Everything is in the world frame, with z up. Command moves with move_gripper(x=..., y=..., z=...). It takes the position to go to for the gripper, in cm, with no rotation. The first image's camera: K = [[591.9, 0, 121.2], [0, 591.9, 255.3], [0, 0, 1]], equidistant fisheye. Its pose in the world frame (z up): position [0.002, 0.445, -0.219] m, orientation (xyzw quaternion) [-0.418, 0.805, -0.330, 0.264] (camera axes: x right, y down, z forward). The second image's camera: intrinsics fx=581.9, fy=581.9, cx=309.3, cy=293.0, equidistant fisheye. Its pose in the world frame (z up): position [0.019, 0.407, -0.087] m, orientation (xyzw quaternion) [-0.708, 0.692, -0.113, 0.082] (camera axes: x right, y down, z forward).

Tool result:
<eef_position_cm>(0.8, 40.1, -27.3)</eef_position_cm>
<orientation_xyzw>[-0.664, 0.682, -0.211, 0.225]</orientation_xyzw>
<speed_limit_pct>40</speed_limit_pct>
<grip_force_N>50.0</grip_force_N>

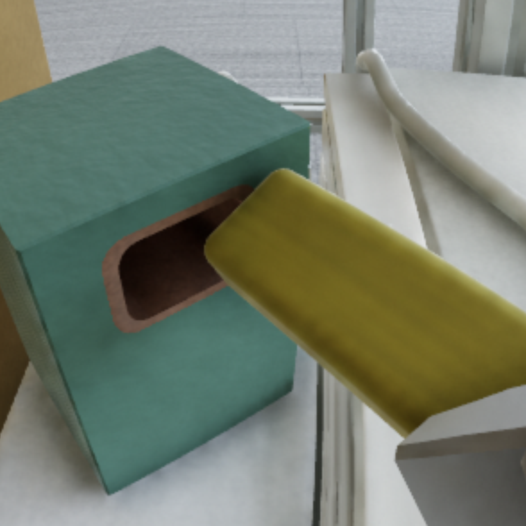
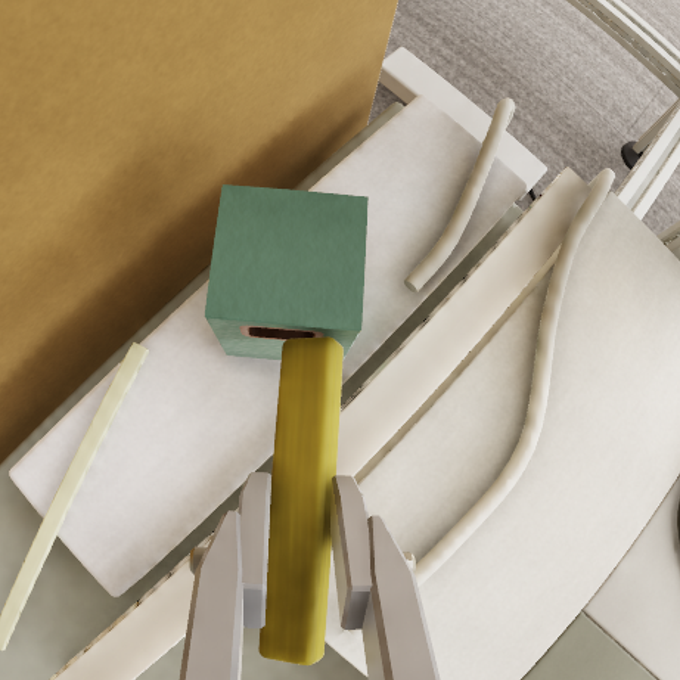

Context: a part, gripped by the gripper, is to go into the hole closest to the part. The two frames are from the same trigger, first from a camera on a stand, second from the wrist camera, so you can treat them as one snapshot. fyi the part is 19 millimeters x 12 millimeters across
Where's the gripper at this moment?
(0.8, 40.1, -27.3)
